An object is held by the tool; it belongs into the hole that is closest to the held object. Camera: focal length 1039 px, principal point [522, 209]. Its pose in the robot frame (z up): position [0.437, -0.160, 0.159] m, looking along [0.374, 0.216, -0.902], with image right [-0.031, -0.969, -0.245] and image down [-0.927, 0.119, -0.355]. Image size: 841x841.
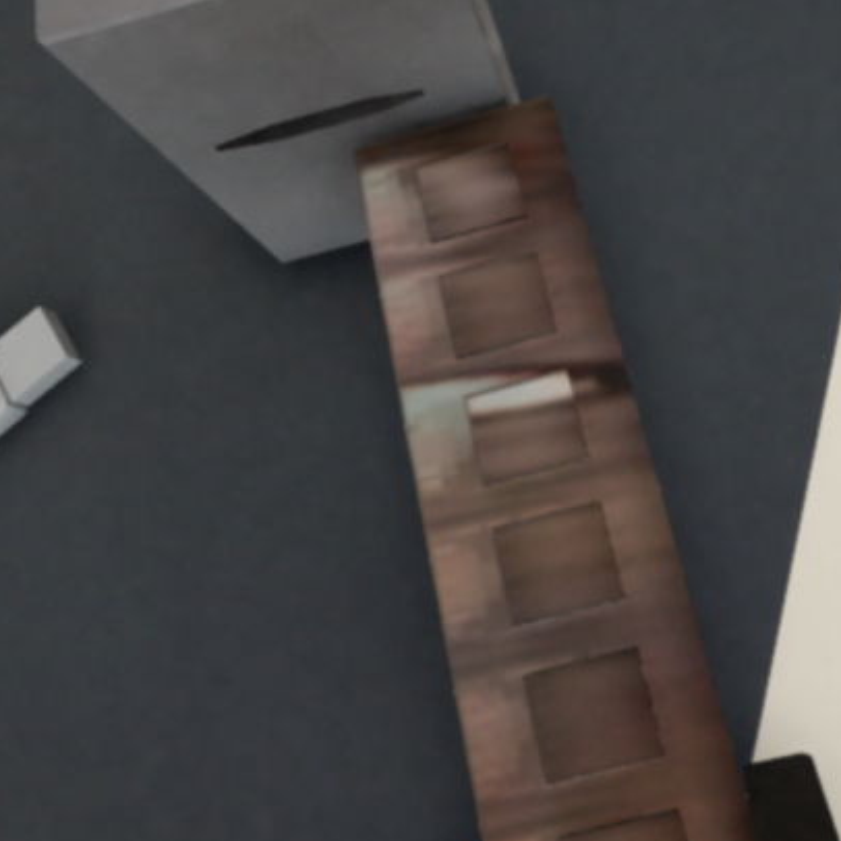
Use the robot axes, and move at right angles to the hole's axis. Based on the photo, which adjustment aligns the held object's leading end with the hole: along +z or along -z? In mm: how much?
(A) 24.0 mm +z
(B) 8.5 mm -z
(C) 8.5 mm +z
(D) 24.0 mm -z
C
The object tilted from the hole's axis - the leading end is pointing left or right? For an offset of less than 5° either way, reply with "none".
none
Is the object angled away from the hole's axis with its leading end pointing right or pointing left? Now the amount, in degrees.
1° left
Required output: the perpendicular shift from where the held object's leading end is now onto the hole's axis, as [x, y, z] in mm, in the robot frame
[-2.9, 15.3, 8.5]
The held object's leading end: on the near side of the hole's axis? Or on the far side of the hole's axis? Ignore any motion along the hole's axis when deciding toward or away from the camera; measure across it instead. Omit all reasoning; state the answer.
Far side
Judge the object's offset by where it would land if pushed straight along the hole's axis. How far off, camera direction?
3.9 mm too far from the camera.
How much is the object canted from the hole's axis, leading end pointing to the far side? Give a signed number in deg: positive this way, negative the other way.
-1
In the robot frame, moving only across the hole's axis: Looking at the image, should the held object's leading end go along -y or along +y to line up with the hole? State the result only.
+y
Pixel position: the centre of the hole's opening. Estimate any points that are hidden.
[319, 120]
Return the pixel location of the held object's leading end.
[451, 123]
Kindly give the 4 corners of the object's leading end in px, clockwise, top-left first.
[352, 149], [549, 93], [551, 97], [355, 153]
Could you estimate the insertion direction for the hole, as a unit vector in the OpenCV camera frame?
[-0.21, -0.89, 0.41]
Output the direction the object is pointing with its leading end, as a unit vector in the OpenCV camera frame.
[-0.23, -0.89, 0.39]
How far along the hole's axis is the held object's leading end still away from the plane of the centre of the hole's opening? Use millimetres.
1.7 mm
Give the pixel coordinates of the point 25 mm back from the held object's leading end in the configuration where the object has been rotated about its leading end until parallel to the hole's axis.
[488, 292]
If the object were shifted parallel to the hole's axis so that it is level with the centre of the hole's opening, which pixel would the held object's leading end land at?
[449, 113]
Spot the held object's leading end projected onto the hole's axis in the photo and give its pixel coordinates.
[321, 131]
